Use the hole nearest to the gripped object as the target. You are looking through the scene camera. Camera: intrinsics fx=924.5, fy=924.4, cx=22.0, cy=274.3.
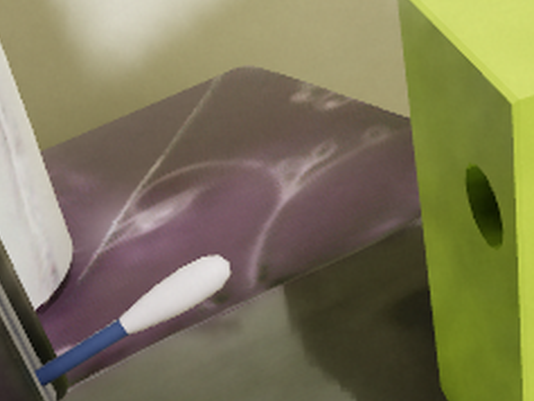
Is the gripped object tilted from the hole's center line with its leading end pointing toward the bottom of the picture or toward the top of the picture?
Up
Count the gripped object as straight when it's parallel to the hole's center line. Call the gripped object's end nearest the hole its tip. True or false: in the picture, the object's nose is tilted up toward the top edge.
True
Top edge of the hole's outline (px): [469, 163]
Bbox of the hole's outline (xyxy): [465, 163, 503, 249]
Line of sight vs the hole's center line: 74 deg
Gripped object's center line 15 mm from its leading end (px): [125, 325]
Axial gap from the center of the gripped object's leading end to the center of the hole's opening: 29 mm
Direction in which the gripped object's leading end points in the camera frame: [0.76, -0.52, -0.39]
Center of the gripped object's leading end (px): [228, 262]
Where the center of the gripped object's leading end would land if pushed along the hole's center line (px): [480, 189]
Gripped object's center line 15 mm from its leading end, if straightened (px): [106, 297]
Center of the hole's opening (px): [483, 206]
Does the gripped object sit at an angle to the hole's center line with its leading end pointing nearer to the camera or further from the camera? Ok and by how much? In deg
Nearer, 14 deg
